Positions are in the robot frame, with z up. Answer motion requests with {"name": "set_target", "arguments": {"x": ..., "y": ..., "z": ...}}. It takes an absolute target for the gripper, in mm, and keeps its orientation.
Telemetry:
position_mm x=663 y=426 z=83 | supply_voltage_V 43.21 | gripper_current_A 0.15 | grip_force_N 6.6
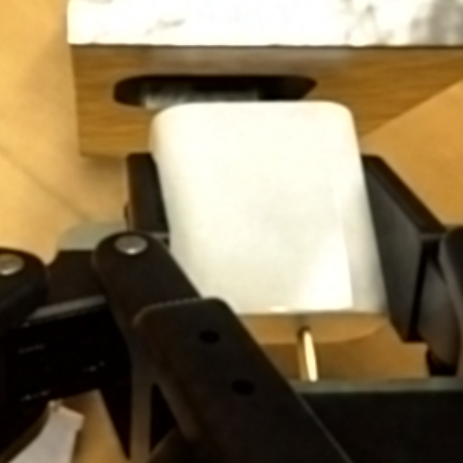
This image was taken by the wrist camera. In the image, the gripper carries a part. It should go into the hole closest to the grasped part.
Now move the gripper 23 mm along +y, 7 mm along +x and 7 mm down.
{"name": "set_target", "arguments": {"x": 670, "y": 449, "z": 76}}
